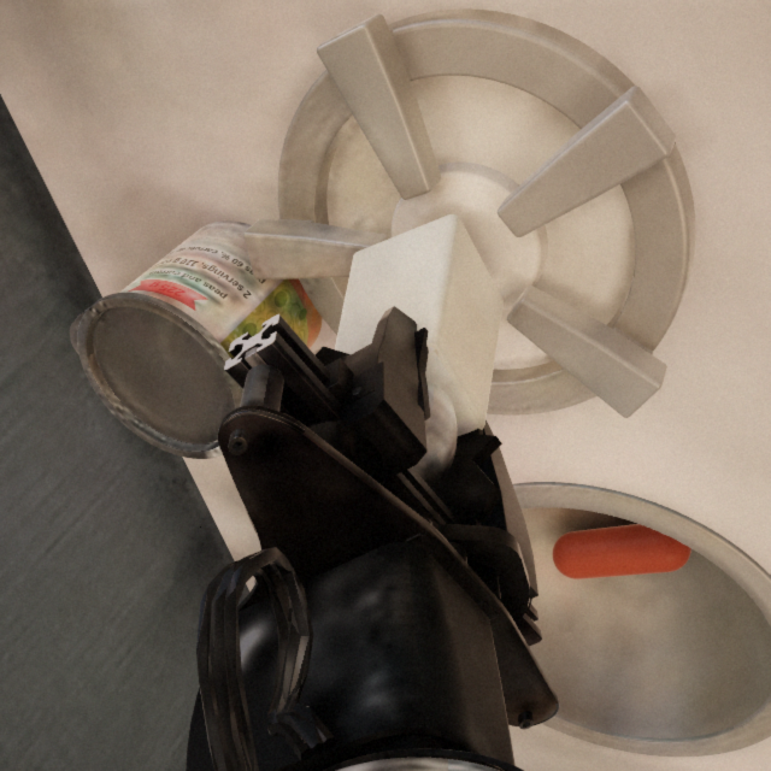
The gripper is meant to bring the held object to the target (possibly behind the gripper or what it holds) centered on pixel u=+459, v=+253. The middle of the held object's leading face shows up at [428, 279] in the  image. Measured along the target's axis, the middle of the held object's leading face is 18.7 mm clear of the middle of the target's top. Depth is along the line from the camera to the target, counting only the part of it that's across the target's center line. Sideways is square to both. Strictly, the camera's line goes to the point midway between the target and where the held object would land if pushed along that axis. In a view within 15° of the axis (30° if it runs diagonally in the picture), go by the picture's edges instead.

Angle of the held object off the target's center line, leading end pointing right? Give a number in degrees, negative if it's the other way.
-15
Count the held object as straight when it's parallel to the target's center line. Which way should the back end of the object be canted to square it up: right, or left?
It should be canted left.
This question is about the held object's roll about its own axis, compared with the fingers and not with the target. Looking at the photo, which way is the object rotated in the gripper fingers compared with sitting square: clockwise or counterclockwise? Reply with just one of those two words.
clockwise
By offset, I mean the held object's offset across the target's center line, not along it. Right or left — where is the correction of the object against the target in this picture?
Right
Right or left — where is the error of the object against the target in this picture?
Left
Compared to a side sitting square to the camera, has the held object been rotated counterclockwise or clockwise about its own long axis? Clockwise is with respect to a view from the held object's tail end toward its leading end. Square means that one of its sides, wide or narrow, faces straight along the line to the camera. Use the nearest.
counterclockwise
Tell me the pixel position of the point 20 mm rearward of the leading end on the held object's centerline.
[421, 320]
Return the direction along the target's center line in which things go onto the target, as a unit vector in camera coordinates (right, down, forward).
[0.40, -0.57, 0.72]
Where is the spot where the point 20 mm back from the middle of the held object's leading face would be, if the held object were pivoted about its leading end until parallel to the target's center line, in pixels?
[402, 315]
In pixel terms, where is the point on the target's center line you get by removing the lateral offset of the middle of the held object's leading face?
[437, 283]
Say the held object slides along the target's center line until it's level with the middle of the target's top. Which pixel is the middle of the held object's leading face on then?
[451, 249]
